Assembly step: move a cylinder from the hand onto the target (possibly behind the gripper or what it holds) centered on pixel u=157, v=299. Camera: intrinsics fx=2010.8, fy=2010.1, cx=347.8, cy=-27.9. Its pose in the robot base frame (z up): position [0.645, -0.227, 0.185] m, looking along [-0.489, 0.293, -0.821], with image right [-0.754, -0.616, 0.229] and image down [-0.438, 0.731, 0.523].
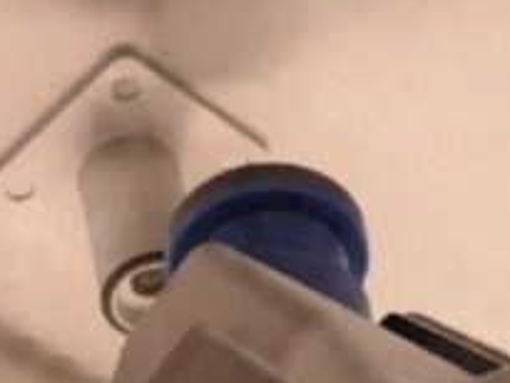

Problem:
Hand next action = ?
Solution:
Tilt the cylinder's back end 7 degrees to the right, pivoting on its leading end. Shift the cylinder 8.8 mm to the left and 5.3 mm away from the viewer. Then push it straight on.

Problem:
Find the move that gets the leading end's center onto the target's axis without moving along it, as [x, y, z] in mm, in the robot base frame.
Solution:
[1.8, 10.1, 0.0]

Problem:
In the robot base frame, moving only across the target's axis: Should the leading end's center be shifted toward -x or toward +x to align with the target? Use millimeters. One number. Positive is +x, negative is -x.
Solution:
1.8

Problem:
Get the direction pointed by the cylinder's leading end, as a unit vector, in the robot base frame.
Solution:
[-0.10, -0.07, -0.99]

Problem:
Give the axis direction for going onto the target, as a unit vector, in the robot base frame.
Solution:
[0.00, 0.00, -1.00]
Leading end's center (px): [265, 238]
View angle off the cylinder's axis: 40 degrees
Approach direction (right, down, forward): [-0.23, -0.52, 0.82]
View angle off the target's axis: 42 degrees
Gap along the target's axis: 2.8 mm
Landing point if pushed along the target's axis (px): [257, 214]
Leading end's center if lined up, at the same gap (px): [163, 324]
